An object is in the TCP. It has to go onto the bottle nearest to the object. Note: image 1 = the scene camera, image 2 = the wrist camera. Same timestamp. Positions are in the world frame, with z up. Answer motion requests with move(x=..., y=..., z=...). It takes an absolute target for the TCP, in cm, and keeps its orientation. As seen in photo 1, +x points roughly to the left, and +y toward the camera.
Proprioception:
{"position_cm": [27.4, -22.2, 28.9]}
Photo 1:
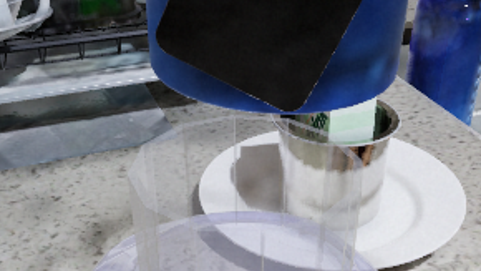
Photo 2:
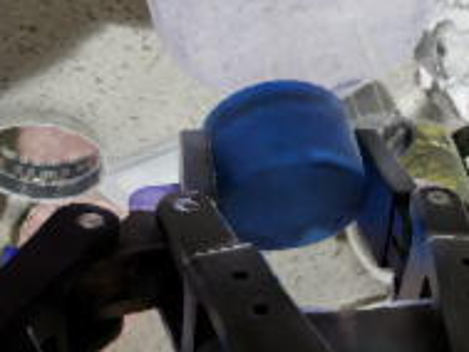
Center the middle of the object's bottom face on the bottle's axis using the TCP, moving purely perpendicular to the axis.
move(x=28.0, y=-20.1, z=28.9)
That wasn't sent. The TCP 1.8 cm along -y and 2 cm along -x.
move(x=25.4, y=-24.0, z=28.9)
